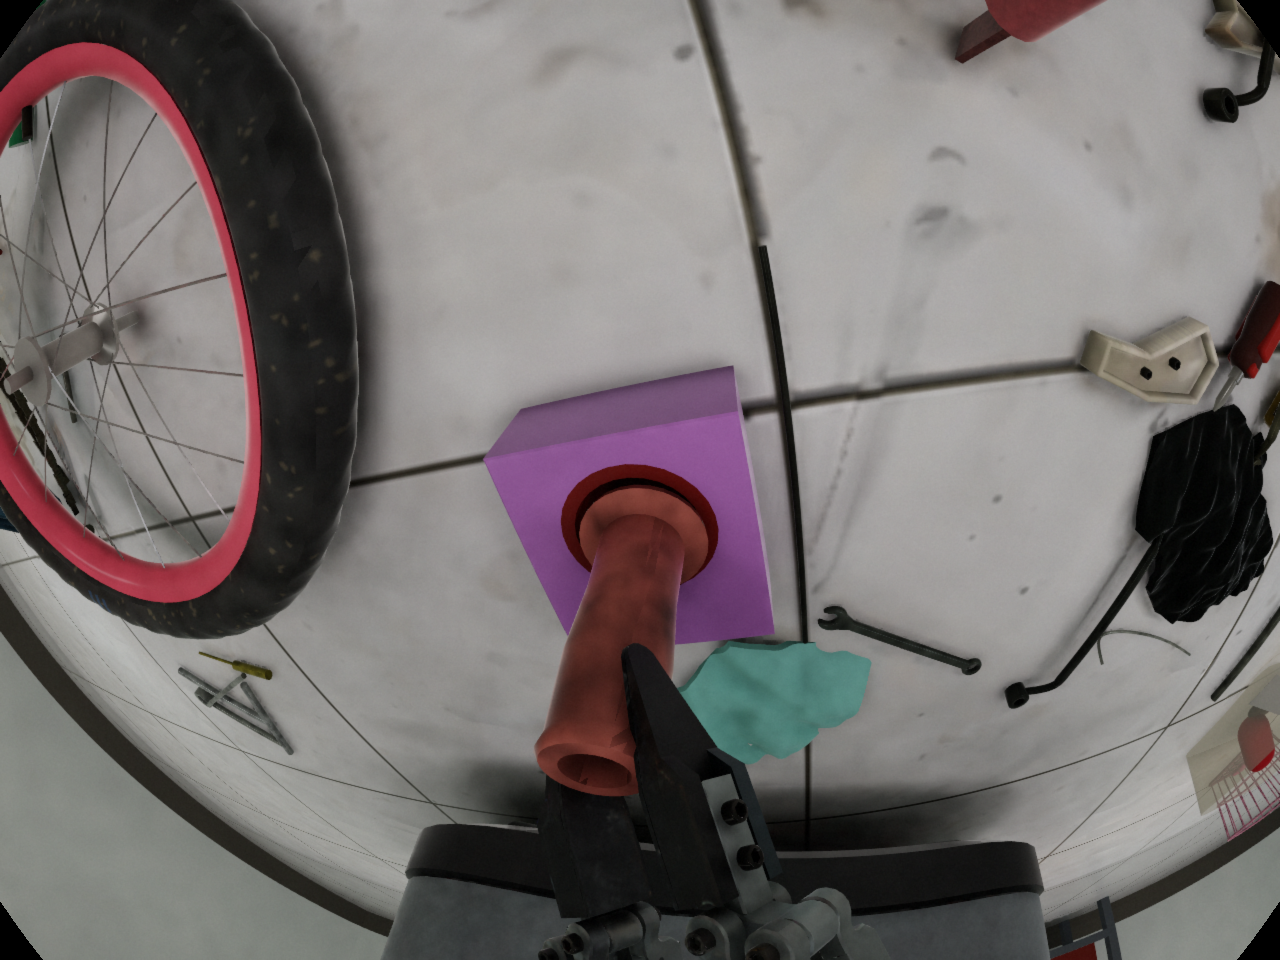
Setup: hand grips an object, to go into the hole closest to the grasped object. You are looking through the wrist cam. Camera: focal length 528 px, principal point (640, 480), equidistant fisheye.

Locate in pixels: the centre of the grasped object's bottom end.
(644, 537)
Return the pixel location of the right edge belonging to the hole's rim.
(702, 545)
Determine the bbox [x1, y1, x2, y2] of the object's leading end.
[582, 484, 707, 583]
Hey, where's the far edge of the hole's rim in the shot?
(629, 579)
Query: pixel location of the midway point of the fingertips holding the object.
(596, 669)
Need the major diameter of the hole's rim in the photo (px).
129 px
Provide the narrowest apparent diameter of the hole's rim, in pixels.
101 px
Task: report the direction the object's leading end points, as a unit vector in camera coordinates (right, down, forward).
[0.13, -0.52, 0.84]
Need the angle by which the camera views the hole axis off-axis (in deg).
38°
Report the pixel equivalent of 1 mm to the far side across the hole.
2.3
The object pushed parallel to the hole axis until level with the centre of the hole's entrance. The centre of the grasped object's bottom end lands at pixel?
(644, 534)
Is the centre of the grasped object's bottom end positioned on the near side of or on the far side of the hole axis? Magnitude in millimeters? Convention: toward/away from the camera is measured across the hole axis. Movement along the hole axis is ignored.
0 mm
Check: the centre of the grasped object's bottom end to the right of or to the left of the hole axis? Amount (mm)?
right, 2 mm
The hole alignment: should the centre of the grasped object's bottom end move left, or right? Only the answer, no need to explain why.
left
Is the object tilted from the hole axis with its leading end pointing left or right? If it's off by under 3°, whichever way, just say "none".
none
